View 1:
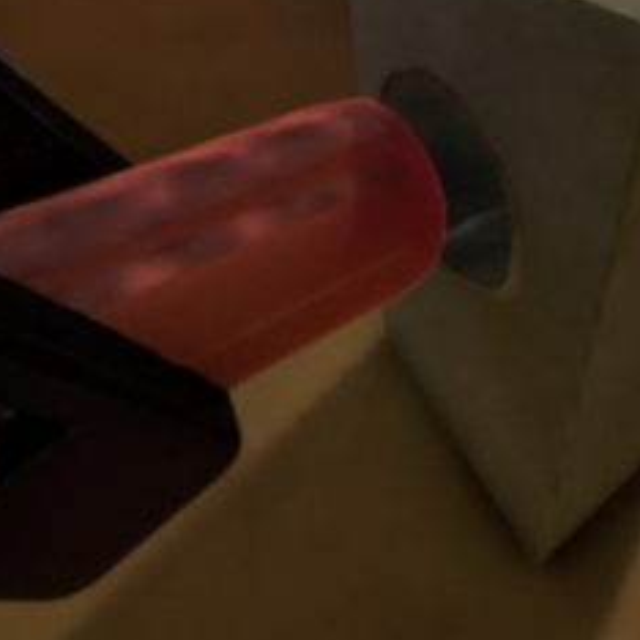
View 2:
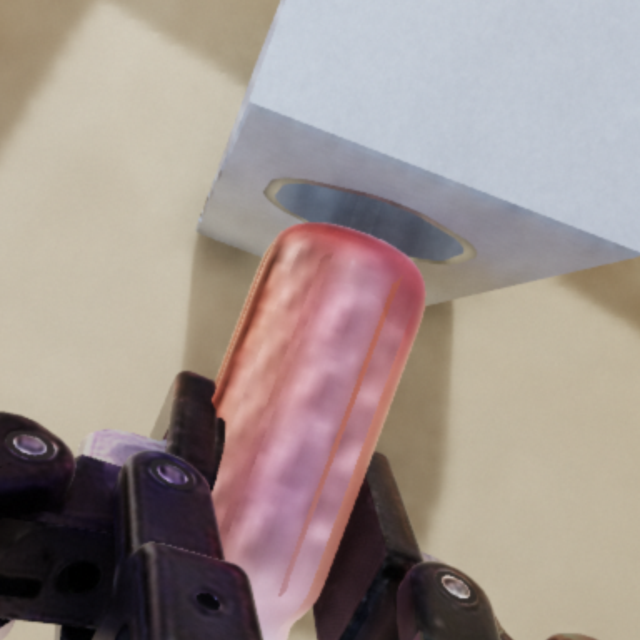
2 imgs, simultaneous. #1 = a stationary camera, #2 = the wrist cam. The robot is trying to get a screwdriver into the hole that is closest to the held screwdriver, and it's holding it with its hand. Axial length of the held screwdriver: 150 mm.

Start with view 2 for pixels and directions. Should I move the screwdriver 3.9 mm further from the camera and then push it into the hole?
Yes. It's already straight, so go ahead.
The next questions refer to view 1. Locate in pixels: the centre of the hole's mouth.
[440, 184]
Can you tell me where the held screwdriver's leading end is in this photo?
[416, 170]
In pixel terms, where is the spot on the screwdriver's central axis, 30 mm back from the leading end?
[212, 261]
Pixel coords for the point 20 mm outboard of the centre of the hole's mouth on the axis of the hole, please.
[320, 241]
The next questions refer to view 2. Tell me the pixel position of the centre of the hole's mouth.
[366, 223]
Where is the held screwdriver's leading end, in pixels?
[359, 236]
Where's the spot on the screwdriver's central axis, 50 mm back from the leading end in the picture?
[256, 515]
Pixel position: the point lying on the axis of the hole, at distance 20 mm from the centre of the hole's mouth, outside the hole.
[329, 331]
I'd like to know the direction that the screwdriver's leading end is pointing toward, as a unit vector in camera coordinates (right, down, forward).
[0.36, -0.93, 0.07]
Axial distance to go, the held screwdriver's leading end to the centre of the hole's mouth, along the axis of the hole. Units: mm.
3.4 mm
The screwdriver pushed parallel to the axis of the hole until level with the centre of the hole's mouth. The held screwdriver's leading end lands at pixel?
[366, 218]
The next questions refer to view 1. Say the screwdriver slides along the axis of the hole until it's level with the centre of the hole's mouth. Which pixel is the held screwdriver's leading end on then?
[435, 162]
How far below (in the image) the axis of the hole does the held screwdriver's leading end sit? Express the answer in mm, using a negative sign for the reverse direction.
-3.4
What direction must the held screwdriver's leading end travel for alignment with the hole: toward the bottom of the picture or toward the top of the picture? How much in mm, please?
down, 3.4 mm
